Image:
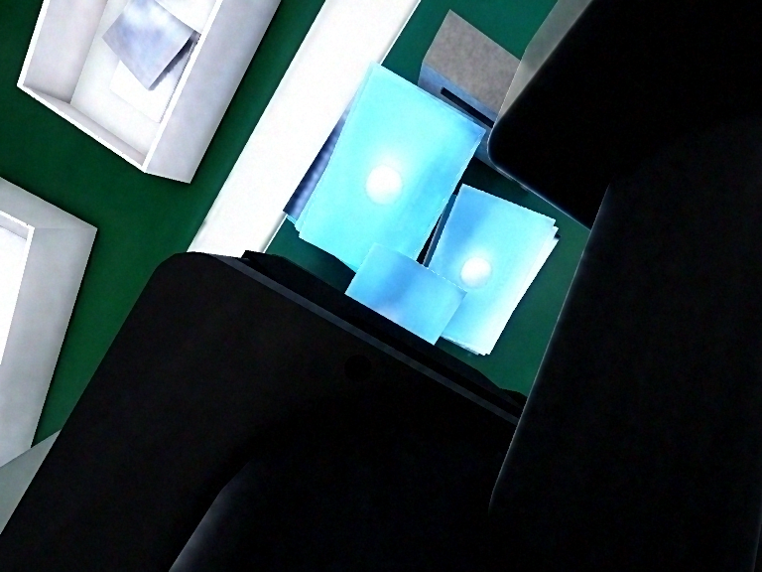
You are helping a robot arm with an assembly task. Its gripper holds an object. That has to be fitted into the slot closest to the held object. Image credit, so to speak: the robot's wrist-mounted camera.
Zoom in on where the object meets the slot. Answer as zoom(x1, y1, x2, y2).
zoom(280, 30, 670, 420)
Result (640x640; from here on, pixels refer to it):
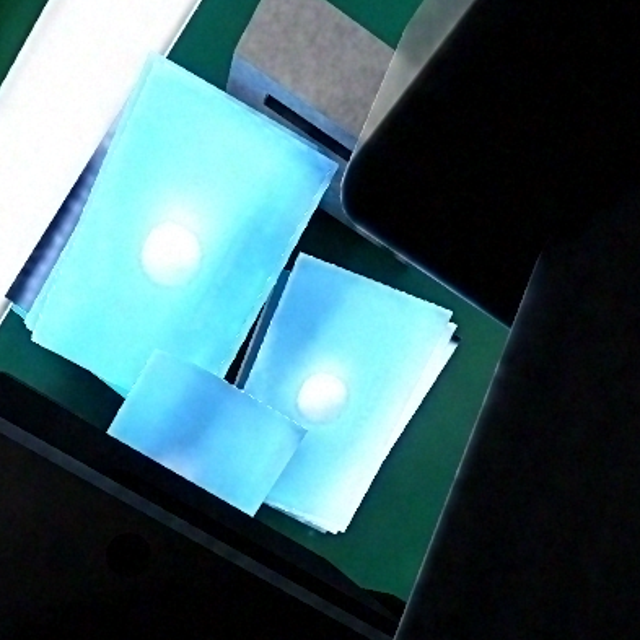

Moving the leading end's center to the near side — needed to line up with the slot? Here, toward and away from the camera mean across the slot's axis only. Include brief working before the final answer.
Leading end at (234, 386), slot at (354, 159)
Gap along the axis ≈ 72.8 mm
Pushed straight in, it lands at (369, 172)
Its miss has a component of 3.4 px to the far side
Scale that way ≈ 2.01 px/mm
Offset = 3.4 / 2.01 = 1.7 mm
Answer: Yes

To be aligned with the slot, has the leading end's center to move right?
No

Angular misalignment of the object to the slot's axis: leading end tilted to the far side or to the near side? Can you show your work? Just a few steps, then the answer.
If it were straight, the object would be seen about 92° from end-on
It's seen about 88° from end-on
Its rear end leans 92 - 88 = 4° to the near side, so its leading end points to the far side
Answer: Far side

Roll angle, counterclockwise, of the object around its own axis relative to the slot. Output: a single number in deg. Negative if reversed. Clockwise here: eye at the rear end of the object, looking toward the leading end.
1
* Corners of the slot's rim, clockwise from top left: (266, 92), (445, 215), (433, 220), (262, 103)
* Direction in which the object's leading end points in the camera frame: [0.50, -0.86, -0.12]
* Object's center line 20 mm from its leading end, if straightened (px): (202, 437)
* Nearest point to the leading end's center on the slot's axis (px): (219, 377)
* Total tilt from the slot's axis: 5 deg
